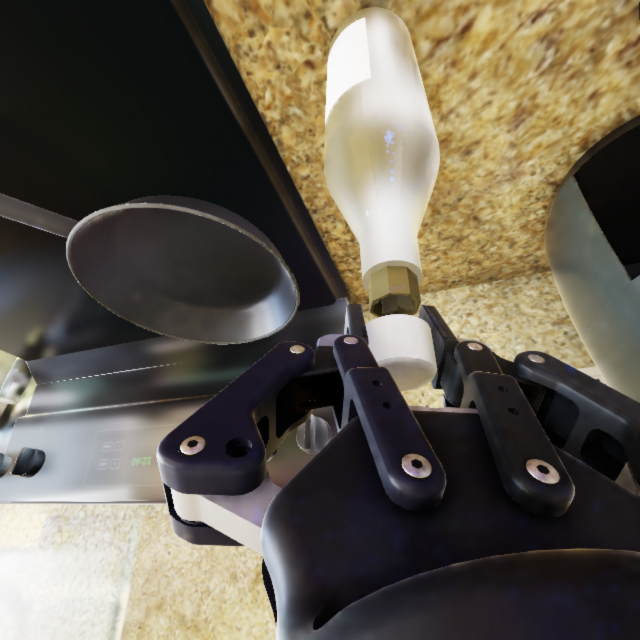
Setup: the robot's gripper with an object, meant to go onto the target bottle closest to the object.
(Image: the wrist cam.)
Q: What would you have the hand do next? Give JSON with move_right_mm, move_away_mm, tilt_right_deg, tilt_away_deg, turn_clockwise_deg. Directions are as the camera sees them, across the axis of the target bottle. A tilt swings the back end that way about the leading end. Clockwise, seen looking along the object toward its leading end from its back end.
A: {"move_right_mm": 1.5, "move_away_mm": 12.2, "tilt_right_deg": -1, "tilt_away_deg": 4, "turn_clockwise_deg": 0}
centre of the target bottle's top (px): [394, 307]
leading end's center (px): [394, 335]
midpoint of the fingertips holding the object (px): [387, 322]
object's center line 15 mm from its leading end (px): [397, 366]
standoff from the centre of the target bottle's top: 22.8 mm
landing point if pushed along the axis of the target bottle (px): [390, 293]
